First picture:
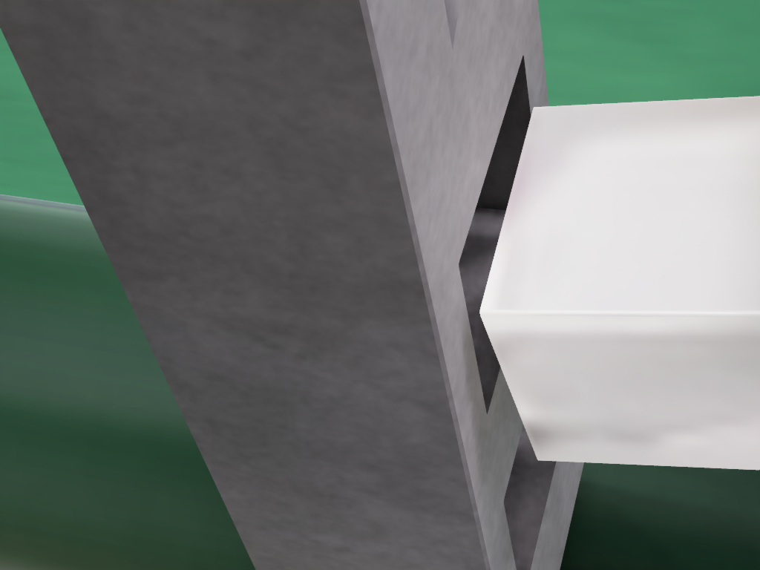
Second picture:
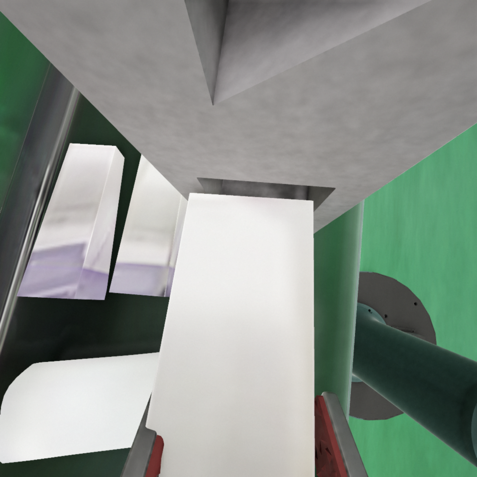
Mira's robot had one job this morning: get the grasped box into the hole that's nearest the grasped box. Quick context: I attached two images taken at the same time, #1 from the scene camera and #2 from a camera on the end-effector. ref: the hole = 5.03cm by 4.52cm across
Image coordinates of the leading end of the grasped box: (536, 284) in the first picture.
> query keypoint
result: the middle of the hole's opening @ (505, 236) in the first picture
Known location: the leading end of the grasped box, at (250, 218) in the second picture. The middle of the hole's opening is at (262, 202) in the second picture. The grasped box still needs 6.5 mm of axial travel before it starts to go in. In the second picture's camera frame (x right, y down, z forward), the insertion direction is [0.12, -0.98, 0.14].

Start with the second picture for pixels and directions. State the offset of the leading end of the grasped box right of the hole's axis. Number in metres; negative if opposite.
-0.0051
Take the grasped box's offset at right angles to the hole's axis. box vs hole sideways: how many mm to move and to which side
5.1 mm, right
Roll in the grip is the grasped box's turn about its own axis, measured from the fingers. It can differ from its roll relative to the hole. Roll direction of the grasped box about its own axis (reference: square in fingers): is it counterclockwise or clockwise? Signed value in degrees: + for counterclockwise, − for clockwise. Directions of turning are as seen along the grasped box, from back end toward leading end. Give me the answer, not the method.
7
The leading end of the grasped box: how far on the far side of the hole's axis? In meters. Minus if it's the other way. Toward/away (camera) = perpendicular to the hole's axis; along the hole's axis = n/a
0.0067
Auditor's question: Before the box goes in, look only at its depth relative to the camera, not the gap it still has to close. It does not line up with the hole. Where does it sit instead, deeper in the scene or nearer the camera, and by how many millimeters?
Deeper in the scene, 6.7 mm
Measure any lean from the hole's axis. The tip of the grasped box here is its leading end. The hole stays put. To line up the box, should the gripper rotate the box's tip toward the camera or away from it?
Rotate the tip 9° toward the camera.
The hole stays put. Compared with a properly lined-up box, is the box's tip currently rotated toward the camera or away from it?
The tip is rotated 9° away from the camera.
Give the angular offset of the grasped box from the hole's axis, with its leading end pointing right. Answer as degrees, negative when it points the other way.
-1
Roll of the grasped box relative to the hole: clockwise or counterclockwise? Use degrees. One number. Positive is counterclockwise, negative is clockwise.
-1
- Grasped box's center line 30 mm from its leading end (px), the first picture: (698, 284)
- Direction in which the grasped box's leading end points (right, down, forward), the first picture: [-0.92, 0.00, 0.38]
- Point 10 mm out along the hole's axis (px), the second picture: (260, 223)
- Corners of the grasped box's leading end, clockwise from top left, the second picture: (189, 192), (313, 200), (292, 236), (209, 229)
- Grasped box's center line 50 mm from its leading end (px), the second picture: (240, 327)
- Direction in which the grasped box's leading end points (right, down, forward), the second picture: [0.10, -0.95, 0.29]
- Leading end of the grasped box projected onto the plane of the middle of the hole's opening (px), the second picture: (251, 205)
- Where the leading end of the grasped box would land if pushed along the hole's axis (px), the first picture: (502, 280)
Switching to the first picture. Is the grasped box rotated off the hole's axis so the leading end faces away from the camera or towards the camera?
Away
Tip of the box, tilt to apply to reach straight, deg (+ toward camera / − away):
6°
